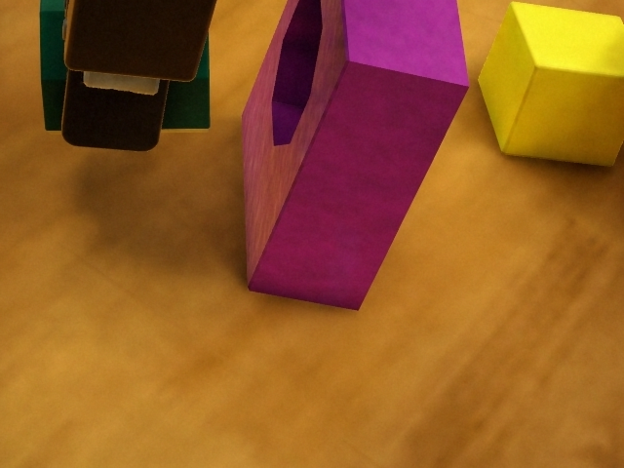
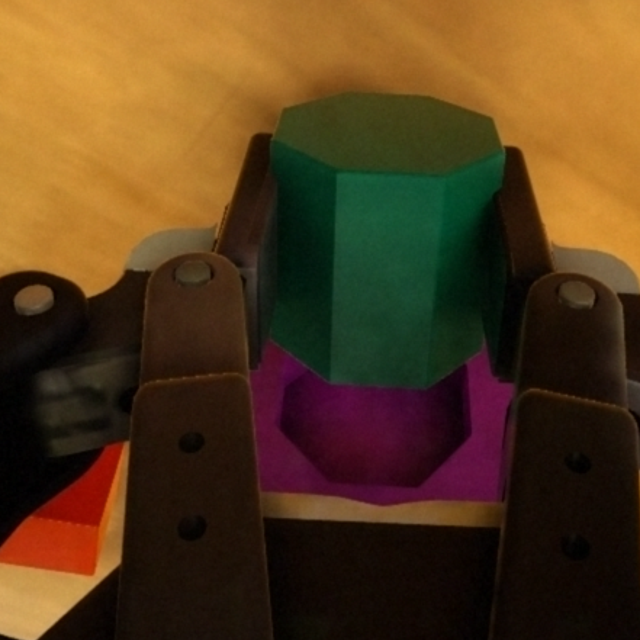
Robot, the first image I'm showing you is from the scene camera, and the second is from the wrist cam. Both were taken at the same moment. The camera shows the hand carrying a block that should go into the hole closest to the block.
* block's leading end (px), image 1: (208, 50)
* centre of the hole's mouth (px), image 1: (296, 65)
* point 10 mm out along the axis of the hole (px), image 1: (255, 57)
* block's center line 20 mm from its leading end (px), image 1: (122, 51)
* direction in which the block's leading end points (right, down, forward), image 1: [1.00, -0.02, 0.05]
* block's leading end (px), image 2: (378, 321)
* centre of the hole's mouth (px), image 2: (375, 394)
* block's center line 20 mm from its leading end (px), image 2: (384, 224)
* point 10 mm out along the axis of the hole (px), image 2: (378, 362)
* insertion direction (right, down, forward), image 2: [-0.03, 0.79, 0.61]
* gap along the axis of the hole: 21.3 mm
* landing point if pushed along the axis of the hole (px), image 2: (373, 392)
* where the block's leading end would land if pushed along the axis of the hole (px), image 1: (295, 68)
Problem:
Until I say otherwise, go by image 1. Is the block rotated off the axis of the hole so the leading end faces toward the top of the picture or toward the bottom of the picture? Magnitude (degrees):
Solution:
up, 13°
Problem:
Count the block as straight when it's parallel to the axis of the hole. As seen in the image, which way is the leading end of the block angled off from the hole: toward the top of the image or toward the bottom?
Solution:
top
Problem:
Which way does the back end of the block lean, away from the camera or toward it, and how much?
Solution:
Away from the camera, 10 degrees.
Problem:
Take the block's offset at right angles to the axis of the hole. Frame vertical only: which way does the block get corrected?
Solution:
Toward the top
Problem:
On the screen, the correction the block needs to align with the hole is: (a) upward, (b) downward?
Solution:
(a) upward
